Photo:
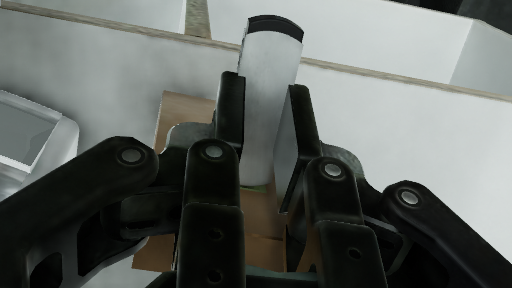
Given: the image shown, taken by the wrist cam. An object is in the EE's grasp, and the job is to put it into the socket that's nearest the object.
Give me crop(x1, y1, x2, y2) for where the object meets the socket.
crop(120, 0, 380, 260)
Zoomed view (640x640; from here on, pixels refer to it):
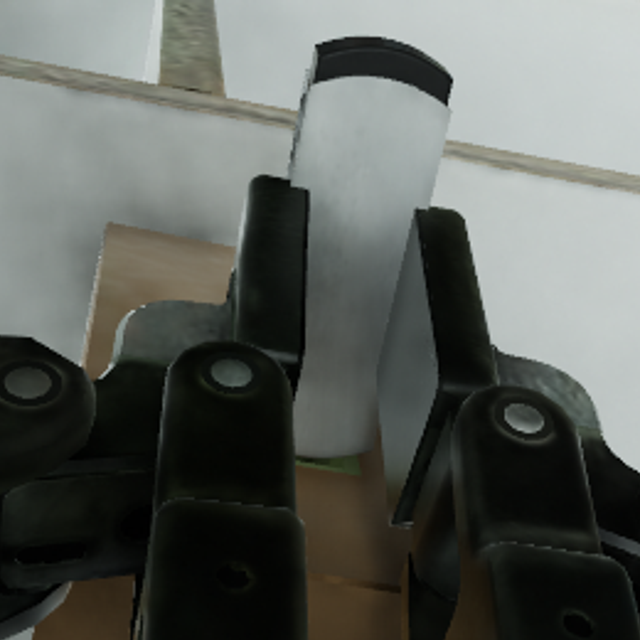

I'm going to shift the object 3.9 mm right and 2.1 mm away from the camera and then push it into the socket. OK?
No. That move goes the wrong way. Swing the object's back end 3.1° right, pivoting on its leading end. Shift the object 3.9 mm left and 2.1 mm away from the camera. Then slide it straight in.

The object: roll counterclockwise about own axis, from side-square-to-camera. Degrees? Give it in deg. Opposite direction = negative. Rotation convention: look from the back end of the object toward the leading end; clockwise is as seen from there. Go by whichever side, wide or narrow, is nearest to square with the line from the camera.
+8.8

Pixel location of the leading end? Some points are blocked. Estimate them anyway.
(303, 452)

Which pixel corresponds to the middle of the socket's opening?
(276, 440)

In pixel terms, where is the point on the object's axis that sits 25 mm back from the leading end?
(338, 282)

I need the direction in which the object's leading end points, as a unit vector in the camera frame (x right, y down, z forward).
[-0.19, 0.90, 0.39]

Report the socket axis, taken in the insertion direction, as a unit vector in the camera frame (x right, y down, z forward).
[-0.24, 0.88, 0.40]

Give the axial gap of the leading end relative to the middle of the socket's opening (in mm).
0.4

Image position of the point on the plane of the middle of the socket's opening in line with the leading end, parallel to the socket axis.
(302, 455)
